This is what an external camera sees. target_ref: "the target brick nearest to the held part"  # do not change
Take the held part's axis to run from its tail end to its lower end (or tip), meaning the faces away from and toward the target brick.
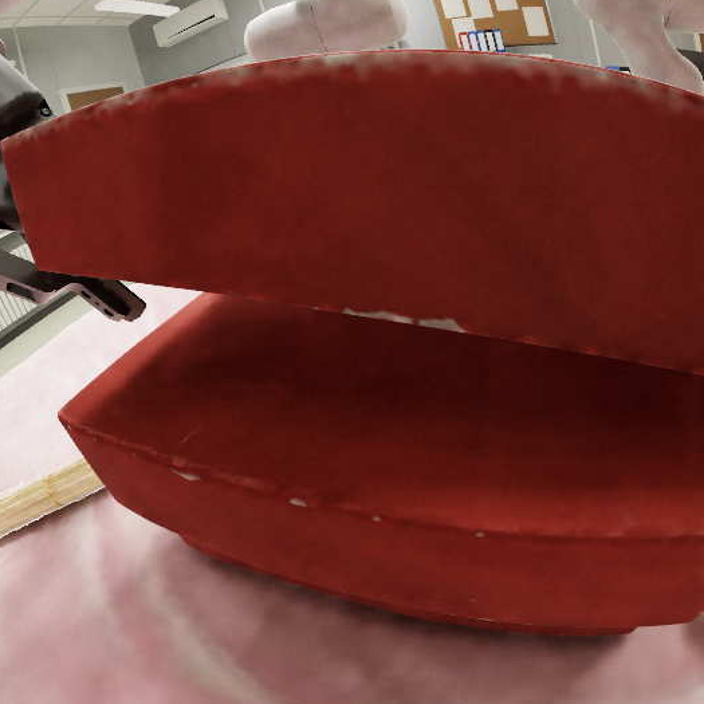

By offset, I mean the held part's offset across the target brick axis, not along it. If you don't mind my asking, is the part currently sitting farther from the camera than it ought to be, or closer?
farther
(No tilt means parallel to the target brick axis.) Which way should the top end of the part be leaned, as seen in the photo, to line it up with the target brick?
Left
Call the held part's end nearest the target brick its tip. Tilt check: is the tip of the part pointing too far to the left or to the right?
left
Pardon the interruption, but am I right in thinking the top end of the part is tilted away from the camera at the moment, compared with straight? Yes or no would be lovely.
No
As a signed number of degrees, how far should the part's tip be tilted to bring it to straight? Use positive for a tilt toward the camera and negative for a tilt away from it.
+4°
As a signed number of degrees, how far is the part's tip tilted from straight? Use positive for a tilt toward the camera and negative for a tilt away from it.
-4°
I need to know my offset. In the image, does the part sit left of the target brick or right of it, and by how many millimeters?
Right of it, 6.8 mm
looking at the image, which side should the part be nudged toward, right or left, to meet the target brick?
left
